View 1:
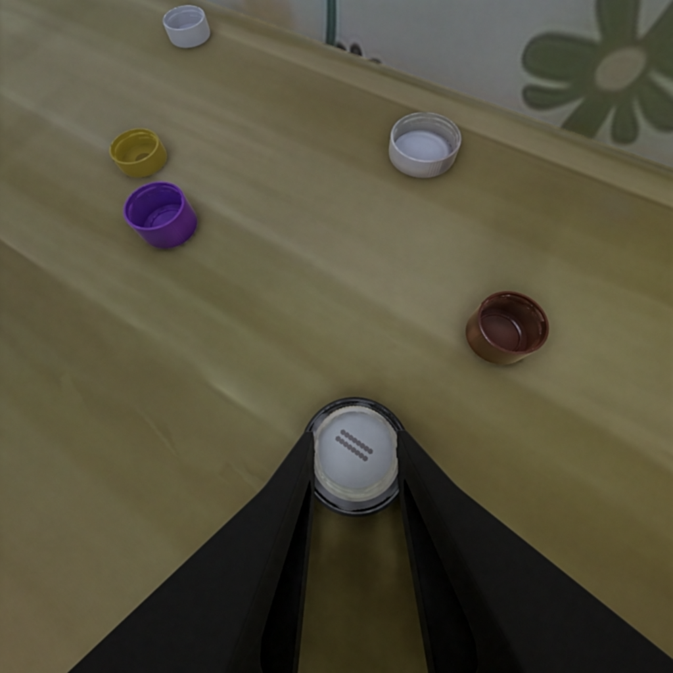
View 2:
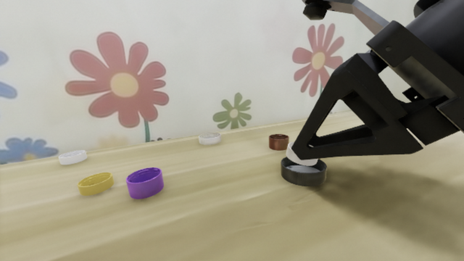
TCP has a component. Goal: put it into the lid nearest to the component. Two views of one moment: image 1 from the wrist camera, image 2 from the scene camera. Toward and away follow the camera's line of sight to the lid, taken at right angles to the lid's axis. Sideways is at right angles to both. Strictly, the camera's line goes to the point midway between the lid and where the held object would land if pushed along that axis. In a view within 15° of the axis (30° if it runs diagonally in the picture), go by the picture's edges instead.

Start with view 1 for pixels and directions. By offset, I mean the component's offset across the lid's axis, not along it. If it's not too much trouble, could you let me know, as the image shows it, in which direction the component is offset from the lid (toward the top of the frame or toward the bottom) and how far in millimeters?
Toward the top of the frame, 2.1 mm
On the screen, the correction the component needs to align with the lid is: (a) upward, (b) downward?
(b) downward
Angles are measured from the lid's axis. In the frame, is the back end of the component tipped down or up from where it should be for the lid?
down
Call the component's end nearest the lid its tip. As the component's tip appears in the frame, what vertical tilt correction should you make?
Tip tilted down
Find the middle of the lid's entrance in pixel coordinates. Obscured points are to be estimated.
(355, 453)
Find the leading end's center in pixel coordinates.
(355, 447)
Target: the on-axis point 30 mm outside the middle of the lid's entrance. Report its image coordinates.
(357, 452)
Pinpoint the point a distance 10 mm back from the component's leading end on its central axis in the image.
(355, 453)
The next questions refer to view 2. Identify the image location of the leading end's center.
(300, 157)
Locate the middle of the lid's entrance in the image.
(302, 163)
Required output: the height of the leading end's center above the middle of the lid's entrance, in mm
5.4
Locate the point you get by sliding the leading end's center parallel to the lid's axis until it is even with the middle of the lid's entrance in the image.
(300, 162)
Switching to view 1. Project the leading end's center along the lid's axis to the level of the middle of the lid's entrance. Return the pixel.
(354, 447)
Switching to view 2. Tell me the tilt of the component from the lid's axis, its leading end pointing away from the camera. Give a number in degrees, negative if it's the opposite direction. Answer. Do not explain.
4
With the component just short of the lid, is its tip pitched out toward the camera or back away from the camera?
Back away from the camera
